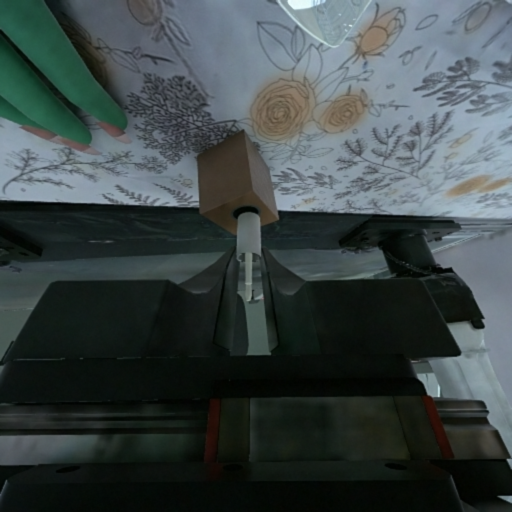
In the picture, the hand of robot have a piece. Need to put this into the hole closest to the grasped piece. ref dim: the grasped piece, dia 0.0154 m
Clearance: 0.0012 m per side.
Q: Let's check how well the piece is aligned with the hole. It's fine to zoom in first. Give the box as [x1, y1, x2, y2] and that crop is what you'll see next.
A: [180, 160, 320, 300]
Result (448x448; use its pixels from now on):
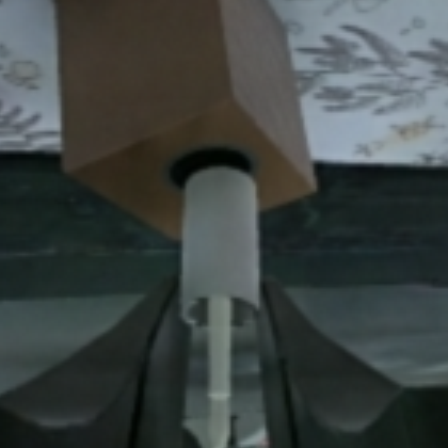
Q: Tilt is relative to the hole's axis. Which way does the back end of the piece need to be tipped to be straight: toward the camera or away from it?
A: The back end needs to be tipped away from the camera.
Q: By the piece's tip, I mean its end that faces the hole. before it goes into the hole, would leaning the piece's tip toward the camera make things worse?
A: no
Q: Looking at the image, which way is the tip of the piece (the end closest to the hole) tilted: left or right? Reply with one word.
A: right
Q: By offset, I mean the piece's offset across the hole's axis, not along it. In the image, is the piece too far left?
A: No
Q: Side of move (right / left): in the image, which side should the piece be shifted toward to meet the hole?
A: Left
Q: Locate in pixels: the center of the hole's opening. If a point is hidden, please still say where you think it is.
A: (210, 171)
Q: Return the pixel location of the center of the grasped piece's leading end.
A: (220, 187)
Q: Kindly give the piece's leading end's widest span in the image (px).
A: 71 px
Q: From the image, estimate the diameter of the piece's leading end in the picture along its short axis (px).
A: 43 px
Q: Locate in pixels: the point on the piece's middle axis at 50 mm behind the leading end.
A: (219, 409)
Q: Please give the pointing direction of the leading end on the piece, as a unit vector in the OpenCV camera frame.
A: [-0.01, -0.90, 0.44]
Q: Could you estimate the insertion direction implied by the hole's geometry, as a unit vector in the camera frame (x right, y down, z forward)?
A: [-0.13, -0.94, 0.33]
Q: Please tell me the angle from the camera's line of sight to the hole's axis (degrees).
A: 59.0°
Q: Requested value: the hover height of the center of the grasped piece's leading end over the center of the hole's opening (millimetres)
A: 3 mm
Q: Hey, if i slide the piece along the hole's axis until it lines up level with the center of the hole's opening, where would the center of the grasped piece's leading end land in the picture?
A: (219, 174)
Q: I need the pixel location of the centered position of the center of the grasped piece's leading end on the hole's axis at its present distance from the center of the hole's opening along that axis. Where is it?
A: (212, 184)
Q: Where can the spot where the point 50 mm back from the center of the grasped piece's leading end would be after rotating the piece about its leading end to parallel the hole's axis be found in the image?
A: (251, 414)
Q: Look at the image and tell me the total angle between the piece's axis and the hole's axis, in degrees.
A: 9.8°
